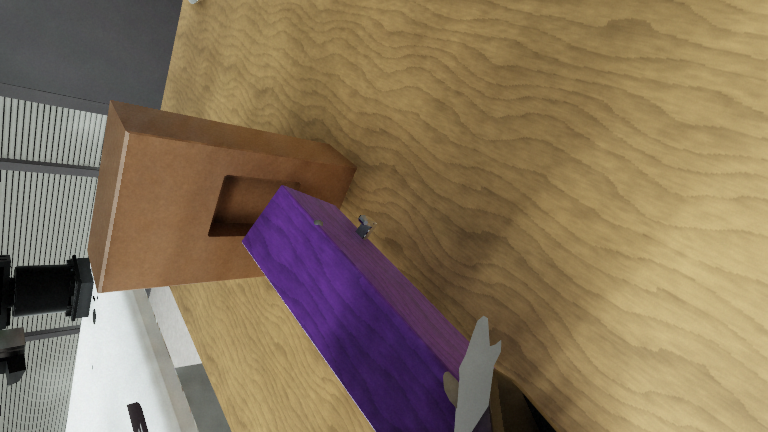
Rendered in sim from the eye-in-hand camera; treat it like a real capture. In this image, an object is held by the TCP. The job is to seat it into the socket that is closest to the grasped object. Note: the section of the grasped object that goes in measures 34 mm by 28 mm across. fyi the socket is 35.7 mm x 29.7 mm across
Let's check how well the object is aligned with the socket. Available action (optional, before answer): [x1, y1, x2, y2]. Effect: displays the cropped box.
[100, 72, 460, 432]
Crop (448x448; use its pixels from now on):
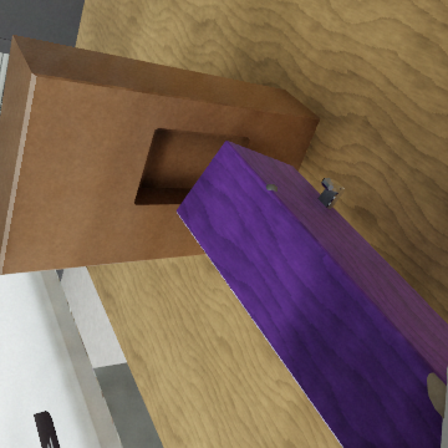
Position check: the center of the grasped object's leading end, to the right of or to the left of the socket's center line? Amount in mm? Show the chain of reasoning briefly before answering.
Leading end at (237, 186), socket at (194, 169)
Gap along the axis ≈ 19.9 mm
Pushed straight in, it lands at (212, 156)
Its miss has a component of 22.2 px to the right
Scale that way ≈ 2.87 px/mm
Offset = 22.2 / 2.87 = 7.7 mm
Final answer: 7.7 mm right
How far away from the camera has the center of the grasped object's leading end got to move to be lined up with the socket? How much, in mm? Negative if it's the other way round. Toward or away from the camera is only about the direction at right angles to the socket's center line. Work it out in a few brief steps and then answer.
Leading end at (237, 186), socket at (194, 169)
Gap along the axis ≈ 19.9 mm
Pushed straight in, it lands at (212, 156)
Its miss has a component of 0.6 px nearer to the camera
Scale that way ≈ 2.19 px/mm
Offset = 0.6 / 2.19 = 0.3 mm
Final answer: 0.3
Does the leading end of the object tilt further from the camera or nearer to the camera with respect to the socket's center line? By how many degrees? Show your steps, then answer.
Leading end at (237, 186)
50 mm back along its center line: (328, 292)
If it were straight, that would be at (322, 286)
The difference has a component of 9.4 px further from the camera
At about 1.8 px/mm, that's 9.4 / 1.8 = 5.2 mm
Its rear end leans asin(5.2 / 50) = 6° that way, so its leading end points nearer to the camera
Final answer: 6° nearer
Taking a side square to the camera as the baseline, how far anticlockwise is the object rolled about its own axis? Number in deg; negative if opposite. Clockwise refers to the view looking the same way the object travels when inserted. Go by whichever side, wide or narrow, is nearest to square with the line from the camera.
23
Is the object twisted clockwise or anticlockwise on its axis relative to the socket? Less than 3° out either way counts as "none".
clockwise
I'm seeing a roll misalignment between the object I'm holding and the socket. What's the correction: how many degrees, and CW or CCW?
16° CCW
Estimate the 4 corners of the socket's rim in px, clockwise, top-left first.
(155, 127), (250, 137), (226, 203), (133, 205)
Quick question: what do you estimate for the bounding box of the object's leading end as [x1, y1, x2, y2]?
[173, 138, 292, 224]
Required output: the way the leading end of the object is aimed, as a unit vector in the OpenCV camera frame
[-0.63, -0.59, 0.51]
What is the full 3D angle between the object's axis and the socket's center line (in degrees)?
6
